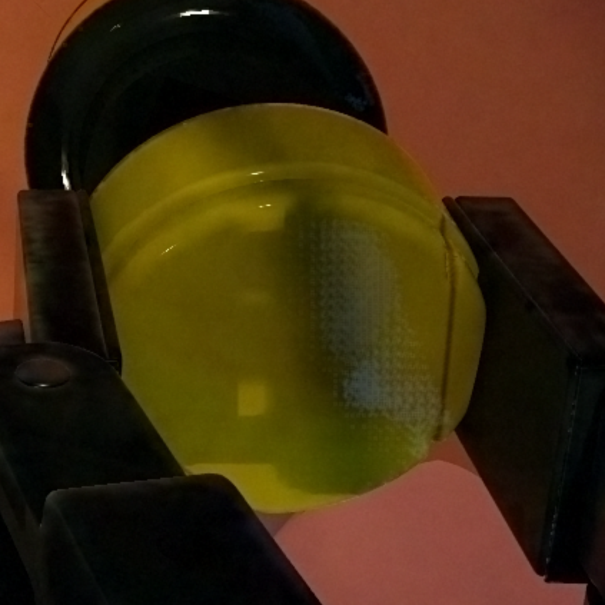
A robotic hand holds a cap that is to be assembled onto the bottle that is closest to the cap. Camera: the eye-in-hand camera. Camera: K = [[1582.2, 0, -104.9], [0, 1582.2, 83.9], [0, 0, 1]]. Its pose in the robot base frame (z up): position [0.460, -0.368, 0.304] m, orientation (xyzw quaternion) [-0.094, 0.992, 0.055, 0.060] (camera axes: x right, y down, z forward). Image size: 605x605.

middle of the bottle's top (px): (218, 185)
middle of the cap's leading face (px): (255, 266)
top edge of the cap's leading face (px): (275, 102)
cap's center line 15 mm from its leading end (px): (282, 355)
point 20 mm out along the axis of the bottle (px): (231, 215)
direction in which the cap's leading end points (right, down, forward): [0.02, -0.48, 0.88]
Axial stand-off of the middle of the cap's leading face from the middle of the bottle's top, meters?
Hard to tell when looking along the axis: roughly 0.0220 to 0.0430 m. A look from the side would help.
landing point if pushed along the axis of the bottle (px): (235, 221)
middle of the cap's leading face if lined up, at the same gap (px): (235, 224)
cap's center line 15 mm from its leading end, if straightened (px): (269, 298)
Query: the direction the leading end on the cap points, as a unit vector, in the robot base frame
[0.17, -0.37, -0.91]
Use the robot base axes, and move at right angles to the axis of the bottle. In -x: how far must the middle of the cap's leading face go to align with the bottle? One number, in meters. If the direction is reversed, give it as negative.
-0.0029
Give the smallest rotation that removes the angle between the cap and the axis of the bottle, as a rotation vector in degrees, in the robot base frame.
[22, 10, 0]
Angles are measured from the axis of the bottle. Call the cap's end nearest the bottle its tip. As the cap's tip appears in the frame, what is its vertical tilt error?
Tip tilted up
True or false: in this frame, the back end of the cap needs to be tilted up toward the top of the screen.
True
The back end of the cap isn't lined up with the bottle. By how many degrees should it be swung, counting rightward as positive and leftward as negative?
-6°
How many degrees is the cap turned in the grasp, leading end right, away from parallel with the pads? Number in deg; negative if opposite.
-1
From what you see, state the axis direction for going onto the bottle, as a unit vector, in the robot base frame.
[0.00, 0.00, -1.00]
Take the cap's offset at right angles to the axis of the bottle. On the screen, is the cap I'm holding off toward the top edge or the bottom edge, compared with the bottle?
bottom
